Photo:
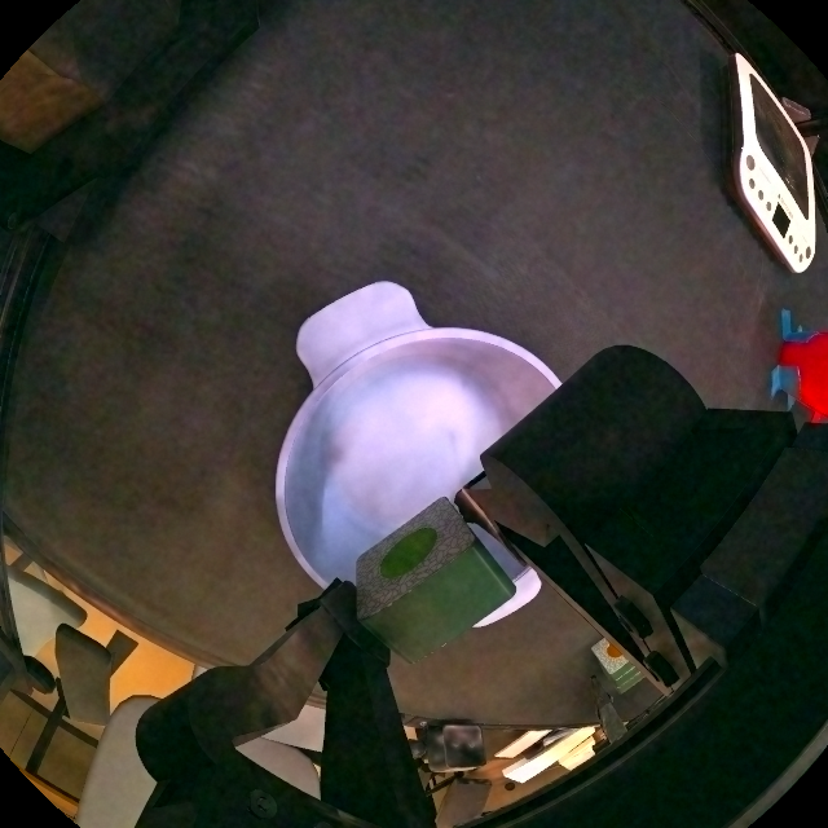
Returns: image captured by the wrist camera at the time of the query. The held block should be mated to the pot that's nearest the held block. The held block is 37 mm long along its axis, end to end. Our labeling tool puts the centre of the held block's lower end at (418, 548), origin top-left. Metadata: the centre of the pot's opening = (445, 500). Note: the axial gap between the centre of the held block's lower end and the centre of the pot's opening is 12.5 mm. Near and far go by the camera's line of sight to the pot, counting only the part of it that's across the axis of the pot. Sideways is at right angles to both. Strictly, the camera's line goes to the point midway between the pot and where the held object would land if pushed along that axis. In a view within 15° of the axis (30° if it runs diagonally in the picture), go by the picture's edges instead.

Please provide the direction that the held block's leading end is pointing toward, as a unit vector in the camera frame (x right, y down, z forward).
[-0.14, -0.09, 0.99]
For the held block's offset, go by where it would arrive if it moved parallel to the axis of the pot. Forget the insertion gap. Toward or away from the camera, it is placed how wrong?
Too far away from the camera
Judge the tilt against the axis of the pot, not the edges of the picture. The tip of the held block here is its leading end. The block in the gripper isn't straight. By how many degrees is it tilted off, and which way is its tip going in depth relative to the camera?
9°, tip away from the camera
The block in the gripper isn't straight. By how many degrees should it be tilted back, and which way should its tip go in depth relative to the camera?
9°, tip toward the camera
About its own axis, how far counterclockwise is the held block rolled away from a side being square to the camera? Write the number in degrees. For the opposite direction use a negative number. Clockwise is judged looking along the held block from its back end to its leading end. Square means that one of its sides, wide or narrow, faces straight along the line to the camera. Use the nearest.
+19
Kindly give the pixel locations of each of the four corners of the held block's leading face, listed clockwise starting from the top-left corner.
(356, 557), (443, 494), (477, 538), (394, 596)
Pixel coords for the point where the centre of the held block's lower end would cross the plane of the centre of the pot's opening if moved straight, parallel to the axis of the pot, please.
(411, 529)
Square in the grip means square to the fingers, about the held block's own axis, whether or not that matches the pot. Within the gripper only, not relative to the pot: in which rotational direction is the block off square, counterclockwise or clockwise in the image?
Clockwise
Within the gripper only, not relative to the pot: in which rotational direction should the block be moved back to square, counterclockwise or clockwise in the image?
Counterclockwise
